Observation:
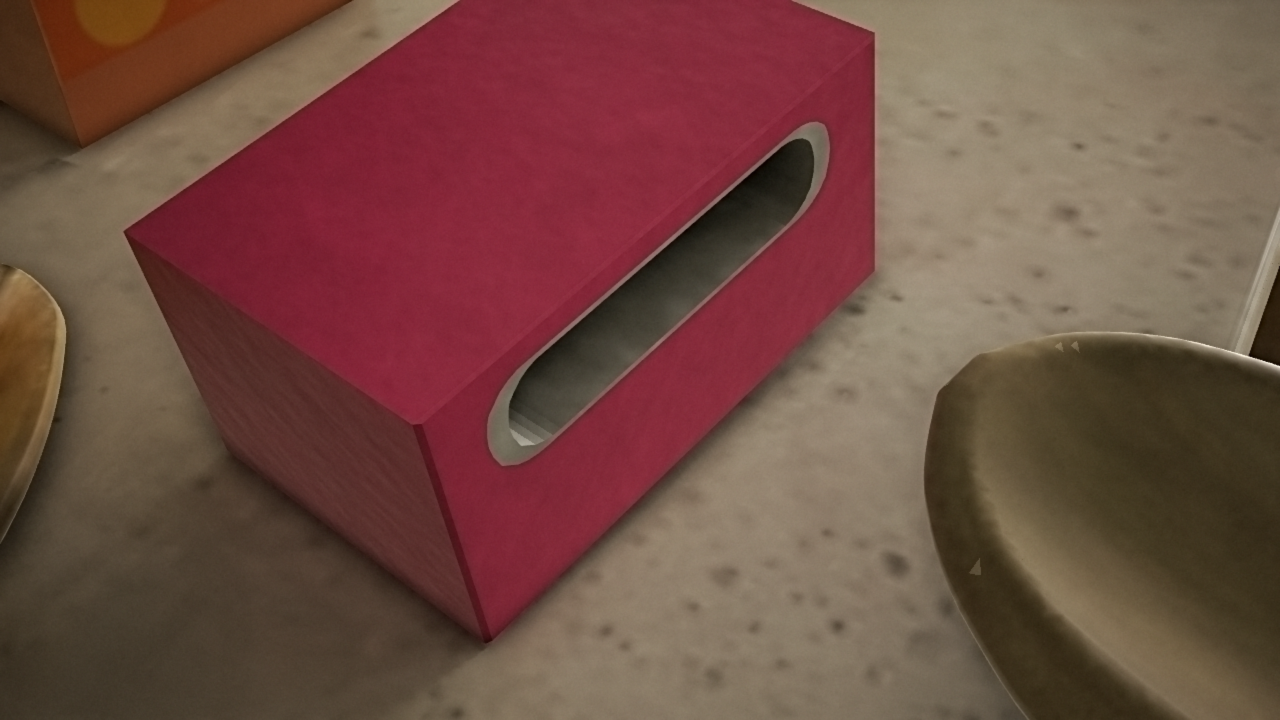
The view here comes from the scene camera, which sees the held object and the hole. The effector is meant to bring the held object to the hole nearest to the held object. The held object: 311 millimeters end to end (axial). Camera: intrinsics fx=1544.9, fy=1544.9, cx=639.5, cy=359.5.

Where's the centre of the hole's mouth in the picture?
(672, 285)
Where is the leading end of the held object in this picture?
(953, 379)
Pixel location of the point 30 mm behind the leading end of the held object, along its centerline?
(1181, 544)
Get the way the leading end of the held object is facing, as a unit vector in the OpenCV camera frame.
[-0.72, -0.57, 0.38]
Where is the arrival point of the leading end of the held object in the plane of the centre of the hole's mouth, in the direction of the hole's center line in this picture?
(727, 264)
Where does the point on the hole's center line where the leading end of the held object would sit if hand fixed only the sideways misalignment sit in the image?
(903, 408)
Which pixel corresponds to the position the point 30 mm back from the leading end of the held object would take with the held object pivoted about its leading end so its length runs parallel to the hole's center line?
(1201, 505)
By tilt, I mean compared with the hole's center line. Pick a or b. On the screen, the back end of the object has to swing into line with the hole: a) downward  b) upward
b
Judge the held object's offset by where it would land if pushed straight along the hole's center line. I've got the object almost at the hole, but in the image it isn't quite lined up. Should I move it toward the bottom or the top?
bottom
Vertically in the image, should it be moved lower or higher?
Lower
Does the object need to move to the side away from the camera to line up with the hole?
No
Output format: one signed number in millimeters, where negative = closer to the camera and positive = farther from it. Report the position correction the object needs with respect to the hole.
-9
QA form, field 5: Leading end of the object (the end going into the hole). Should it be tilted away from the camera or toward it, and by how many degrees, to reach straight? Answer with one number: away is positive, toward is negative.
8°
